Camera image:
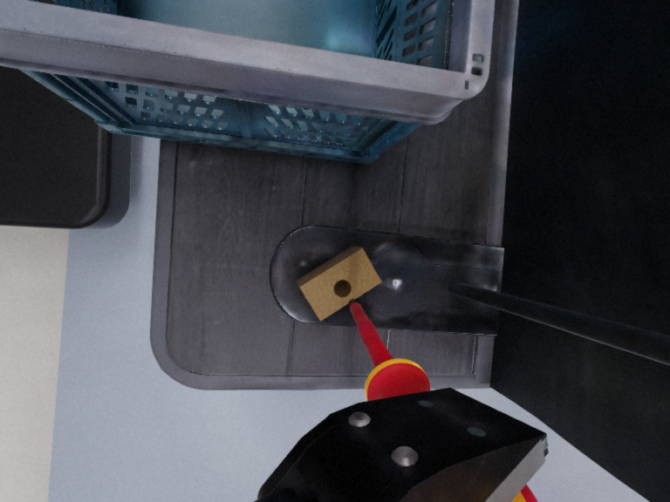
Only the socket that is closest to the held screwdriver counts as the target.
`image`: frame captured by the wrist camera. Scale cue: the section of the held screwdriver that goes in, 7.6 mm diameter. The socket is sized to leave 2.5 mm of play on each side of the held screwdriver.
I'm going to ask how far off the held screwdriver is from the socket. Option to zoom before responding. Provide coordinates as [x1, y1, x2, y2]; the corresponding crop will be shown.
[300, 240, 400, 340]
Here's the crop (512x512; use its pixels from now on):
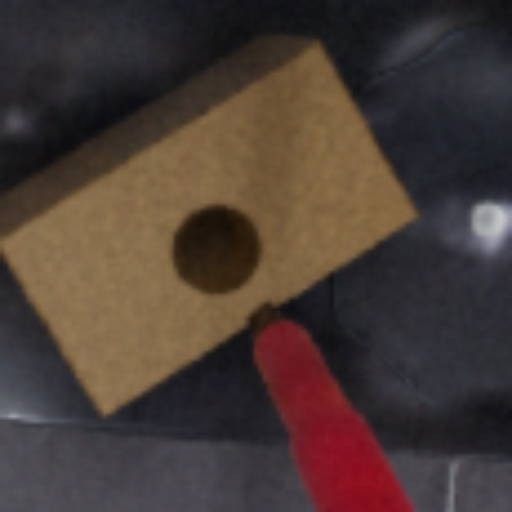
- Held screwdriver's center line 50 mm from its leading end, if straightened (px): (368, 392)
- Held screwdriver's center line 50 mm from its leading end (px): (334, 457)
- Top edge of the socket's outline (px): (216, 204)

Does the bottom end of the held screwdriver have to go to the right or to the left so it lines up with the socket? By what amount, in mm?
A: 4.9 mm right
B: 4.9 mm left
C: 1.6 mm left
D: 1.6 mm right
B

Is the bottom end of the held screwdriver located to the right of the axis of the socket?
Yes

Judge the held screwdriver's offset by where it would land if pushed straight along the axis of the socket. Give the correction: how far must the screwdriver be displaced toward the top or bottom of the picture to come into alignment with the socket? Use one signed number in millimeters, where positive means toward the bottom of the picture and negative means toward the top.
-7.3 mm

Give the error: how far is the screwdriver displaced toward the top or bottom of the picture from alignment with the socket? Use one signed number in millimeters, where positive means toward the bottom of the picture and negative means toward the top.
+7.3 mm

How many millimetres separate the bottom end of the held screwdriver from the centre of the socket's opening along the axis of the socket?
Hard to tell from nearly end-on: roughly 0 to 20 mm. A side view would help.

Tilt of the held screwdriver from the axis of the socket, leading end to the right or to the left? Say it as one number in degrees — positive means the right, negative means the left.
4.1

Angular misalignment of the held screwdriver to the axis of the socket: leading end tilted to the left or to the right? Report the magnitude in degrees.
Right, 4.1°
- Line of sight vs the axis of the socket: 14.8°
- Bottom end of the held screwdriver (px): (261, 309)

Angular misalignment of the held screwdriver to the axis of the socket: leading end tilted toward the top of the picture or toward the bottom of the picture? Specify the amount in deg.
Up, 8.3°

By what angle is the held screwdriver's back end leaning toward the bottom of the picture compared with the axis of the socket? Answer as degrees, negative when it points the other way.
8.3
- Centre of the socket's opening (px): (216, 250)
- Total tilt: 9.3°
